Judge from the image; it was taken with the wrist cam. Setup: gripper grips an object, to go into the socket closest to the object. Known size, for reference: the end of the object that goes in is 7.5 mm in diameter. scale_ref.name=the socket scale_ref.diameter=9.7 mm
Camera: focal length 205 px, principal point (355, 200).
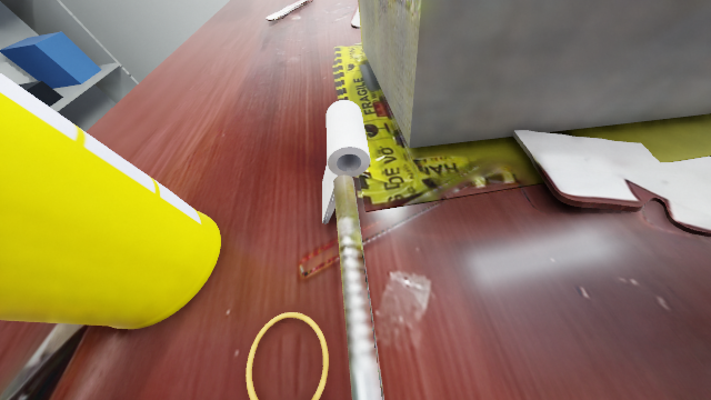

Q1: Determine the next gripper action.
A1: Tilt the object's rear end 6° to the near side, pivoting on its leading end. Move the object 3 mm right. Then slide it straight in.
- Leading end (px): (343, 181)
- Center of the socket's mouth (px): (348, 163)
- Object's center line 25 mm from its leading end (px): (351, 248)
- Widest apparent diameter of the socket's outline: 25 px
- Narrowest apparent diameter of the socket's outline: 18 px
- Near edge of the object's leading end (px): (342, 175)
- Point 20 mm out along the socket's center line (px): (353, 205)
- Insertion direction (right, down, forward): [-0.09, -0.82, 0.57]
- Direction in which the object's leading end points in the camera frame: [-0.13, -0.87, 0.47]
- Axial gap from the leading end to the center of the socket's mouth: 9 mm
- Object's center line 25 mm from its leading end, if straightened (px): (348, 245)
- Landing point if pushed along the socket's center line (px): (342, 163)
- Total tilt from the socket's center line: 7°
